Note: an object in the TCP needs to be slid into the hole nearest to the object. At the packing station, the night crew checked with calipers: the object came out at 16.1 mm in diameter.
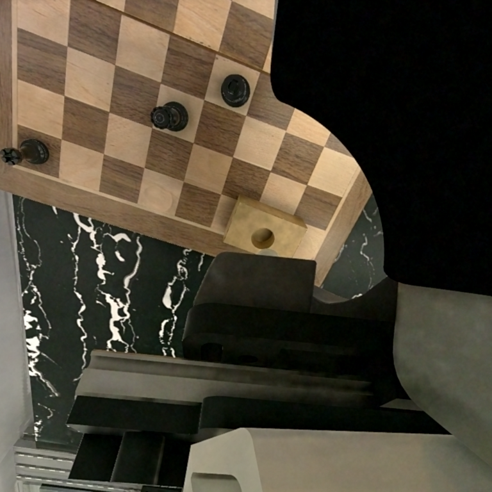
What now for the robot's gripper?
Swing the object's tail end 7 degrees further from the camera, pivoting on its leading end. Shift the object 0.7 mm to the left and 1.7 mm further from the camera. Then push it straight in.
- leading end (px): (267, 260)
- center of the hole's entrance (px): (262, 238)
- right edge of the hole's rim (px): (274, 236)
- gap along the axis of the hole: 38.2 mm
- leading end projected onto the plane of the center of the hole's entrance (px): (263, 236)
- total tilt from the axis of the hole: 7 degrees
